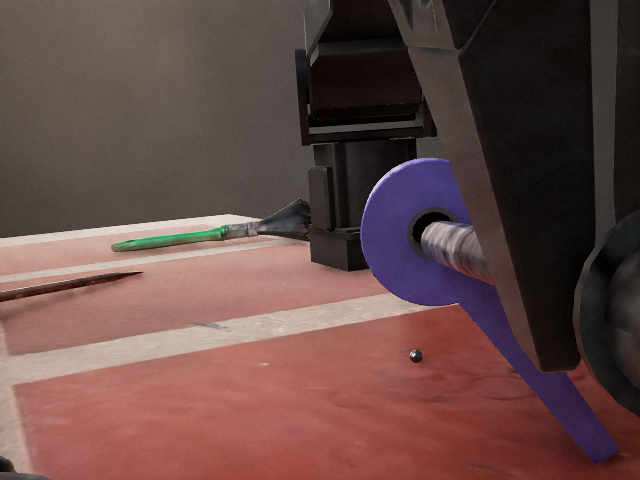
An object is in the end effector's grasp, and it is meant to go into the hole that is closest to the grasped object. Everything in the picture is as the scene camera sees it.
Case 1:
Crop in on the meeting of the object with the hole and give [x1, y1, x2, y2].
[380, 180, 480, 280]
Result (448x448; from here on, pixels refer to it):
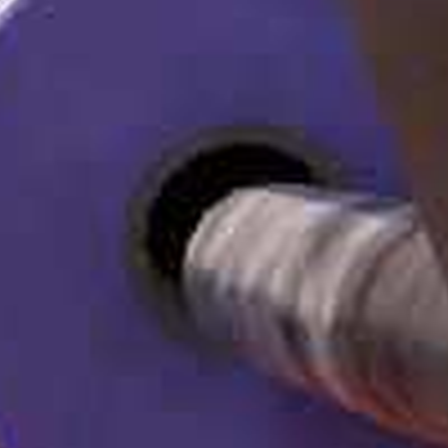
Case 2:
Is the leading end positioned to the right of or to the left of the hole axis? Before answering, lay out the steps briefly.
Leading end at (268, 272), hole at (244, 242)
Gap along the axis ≈ 2.8 mm
Pushed straight in, it lands at (264, 265)
Its miss has a component of 20.8 px to the right
Scale that way ≈ 19.55 px/mm
Offset = 20.8 / 19.55 = 1.1 mm
So: right
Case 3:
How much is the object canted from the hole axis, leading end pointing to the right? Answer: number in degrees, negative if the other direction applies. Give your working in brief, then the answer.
Leading end at (268, 272)
30 mm back along its center line: (402, 310)
If it were straight, that would be at (322, 362)
The difference has a component of 79.4 px to the right
At about 24.2 px/mm, that's 79.4 / 24.2 = 3.3 mm
Its back end leans asin(3.3 / 30) = 6° that way, so its leading end points to the left
So: -6
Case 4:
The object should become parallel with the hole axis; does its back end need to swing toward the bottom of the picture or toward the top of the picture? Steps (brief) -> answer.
Leading end at (268, 272)
30 mm back along its center line: (402, 310)
If it were straight, that would be at (322, 362)
The difference has a component of 51.6 px toward the top of the picture
At about 23.66 px/mm, that's 51.6 / 23.66 = 2.2 mm
Its back end leans asin(2.2 / 30) = 4° that way, so its leading end points toward the bottom of the picture
So: down
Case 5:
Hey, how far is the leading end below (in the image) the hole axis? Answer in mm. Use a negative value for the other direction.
1.2
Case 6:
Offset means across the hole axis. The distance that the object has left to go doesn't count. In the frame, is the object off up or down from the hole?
down
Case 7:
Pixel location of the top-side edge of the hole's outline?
(246, 142)
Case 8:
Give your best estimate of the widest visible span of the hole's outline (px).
204 px
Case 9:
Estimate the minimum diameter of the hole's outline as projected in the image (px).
195 px
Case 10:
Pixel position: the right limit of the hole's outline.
(346, 243)
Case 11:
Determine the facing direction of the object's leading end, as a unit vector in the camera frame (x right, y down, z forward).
[-0.02, -0.05, 1.00]
